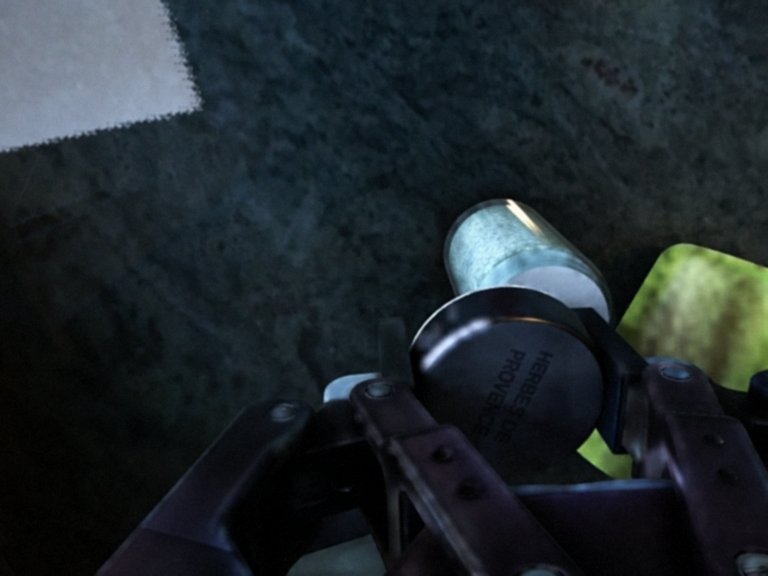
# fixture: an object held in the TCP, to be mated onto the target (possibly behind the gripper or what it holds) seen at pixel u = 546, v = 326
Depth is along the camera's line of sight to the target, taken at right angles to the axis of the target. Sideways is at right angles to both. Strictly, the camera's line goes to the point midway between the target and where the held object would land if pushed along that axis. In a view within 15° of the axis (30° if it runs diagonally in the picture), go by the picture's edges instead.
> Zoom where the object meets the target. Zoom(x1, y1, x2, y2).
zoom(270, 126, 720, 576)
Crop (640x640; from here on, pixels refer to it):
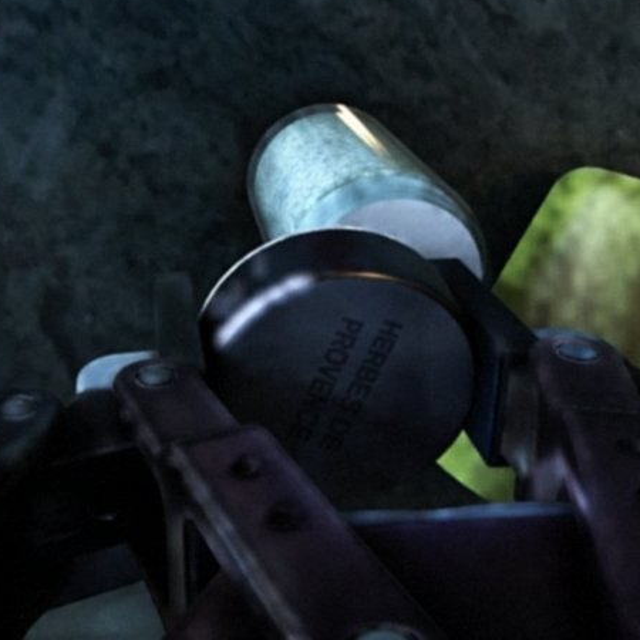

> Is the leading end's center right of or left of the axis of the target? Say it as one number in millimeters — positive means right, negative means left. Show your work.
Leading end at (323, 344), target at (393, 284)
Gap along the axis ≈ 31.3 mm
Pushed straight on, it lands at (295, 277)
Its miss has a component of 82.0 px left
Scale that way ≈ 4.97 px/mm
Offset = 82.0 / 4.97 = 16.5 mm
So: -16.5

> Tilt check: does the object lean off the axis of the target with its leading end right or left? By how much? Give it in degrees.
Right, 3°

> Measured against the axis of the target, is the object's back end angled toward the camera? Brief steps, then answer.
If it were straight, the object would be seen about 28° from end-on
It's seen about 34° from end-on
Its back end leans 34 - 28 = 6° away from the camera, so its leading end points toward the camera
So: No

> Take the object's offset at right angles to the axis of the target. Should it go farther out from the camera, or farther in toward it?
Farther out from the camera, 11.7 mm.
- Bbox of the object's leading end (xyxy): [193, 225, 455, 449]
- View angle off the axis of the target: 27°
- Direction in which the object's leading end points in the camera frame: [-0.02, -0.43, 0.90]
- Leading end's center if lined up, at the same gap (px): (440, 353)
